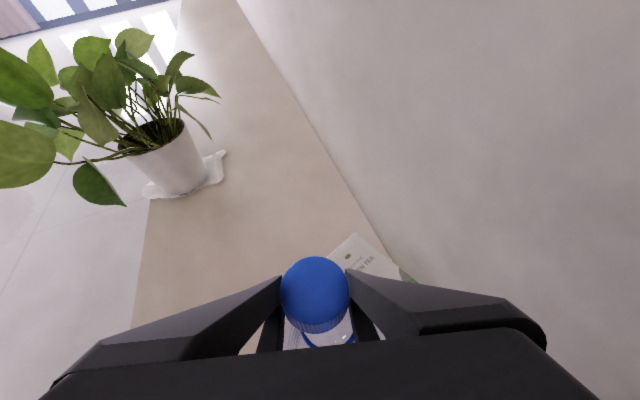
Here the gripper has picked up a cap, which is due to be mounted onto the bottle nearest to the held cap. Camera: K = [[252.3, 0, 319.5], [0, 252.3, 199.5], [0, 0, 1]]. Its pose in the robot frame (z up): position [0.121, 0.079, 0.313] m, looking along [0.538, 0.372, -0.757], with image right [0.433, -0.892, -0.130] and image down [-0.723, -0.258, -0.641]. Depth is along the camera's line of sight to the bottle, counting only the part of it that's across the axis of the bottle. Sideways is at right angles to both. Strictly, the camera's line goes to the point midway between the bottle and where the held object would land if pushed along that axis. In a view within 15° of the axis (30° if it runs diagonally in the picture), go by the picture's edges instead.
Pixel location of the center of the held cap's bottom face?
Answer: (315, 297)
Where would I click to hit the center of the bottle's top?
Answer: (326, 312)
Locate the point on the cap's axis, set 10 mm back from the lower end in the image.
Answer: (314, 289)
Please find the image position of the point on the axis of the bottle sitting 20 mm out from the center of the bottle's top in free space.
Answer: (320, 296)
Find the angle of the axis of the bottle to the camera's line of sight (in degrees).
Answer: 17°
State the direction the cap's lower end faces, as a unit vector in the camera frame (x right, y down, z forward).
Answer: [0.04, 0.64, 0.77]
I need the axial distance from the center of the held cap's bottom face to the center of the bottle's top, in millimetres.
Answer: 7.0 mm
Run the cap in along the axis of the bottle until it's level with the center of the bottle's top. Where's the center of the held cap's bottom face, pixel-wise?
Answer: (317, 302)
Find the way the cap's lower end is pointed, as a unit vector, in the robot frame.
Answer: [-0.03, 0.09, -1.00]
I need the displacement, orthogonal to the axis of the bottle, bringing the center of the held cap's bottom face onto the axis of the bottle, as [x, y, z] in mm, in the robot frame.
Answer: [-2.1, -5.4, 0.0]
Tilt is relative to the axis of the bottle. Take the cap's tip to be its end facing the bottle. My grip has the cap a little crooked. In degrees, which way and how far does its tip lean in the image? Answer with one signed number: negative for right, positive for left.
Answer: 5°
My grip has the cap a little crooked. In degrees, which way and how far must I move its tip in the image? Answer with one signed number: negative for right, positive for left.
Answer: -5°
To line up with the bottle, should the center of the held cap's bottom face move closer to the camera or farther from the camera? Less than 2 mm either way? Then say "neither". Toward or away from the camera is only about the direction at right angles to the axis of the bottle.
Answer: Closer
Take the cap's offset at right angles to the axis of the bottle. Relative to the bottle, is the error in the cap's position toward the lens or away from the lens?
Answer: Away from the lens
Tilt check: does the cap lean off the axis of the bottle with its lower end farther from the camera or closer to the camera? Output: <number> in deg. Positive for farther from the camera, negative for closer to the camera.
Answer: 2
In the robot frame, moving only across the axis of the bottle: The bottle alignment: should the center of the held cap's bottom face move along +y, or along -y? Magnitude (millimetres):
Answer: -y, 5.4 mm
